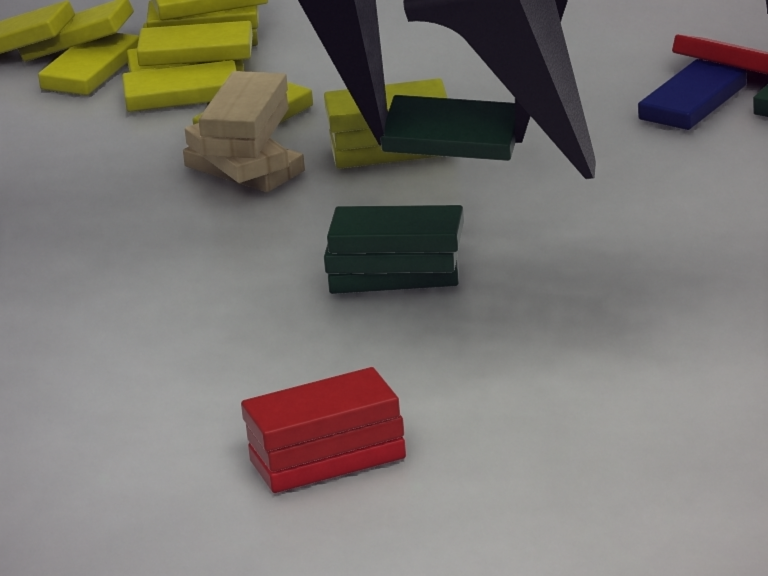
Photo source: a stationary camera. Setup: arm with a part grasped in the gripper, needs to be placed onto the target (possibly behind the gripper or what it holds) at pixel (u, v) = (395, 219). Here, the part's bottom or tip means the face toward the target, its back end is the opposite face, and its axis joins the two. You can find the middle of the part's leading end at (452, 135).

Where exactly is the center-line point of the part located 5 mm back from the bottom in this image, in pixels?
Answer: (451, 123)

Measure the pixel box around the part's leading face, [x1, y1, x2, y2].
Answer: [381, 109, 523, 162]

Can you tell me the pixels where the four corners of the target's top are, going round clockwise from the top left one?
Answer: (334, 204), (463, 203), (457, 234), (325, 235)

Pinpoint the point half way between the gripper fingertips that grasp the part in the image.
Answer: (452, 139)

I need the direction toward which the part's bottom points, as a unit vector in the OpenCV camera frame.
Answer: [0.10, 0.71, 0.69]

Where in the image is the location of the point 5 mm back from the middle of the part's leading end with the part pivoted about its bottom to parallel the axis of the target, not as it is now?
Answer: (451, 121)

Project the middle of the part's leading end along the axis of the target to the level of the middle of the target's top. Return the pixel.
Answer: (457, 208)

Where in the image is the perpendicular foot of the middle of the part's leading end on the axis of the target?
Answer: (389, 146)

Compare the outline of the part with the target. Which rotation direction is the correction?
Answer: Counterclockwise

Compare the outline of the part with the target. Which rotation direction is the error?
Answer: Clockwise

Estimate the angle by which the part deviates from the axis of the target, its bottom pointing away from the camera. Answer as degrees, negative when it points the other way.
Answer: +16

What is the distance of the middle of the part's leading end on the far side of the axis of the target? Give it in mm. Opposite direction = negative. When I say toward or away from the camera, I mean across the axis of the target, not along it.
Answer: +4.2

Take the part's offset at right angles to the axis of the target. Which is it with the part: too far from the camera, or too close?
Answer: Too far from the camera, 4.2 mm.

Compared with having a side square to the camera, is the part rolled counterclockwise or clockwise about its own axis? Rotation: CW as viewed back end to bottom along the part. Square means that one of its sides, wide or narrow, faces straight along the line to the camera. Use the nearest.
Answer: Clockwise

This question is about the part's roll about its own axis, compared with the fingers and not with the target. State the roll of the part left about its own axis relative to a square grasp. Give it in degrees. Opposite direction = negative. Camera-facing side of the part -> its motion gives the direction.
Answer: +7

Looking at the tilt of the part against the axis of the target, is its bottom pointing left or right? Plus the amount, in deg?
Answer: 2° right

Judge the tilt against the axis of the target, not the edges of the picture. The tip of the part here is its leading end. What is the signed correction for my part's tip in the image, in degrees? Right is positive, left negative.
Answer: -2°

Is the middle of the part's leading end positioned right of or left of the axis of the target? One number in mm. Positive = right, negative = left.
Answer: +20.4

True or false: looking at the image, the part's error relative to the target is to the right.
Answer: True
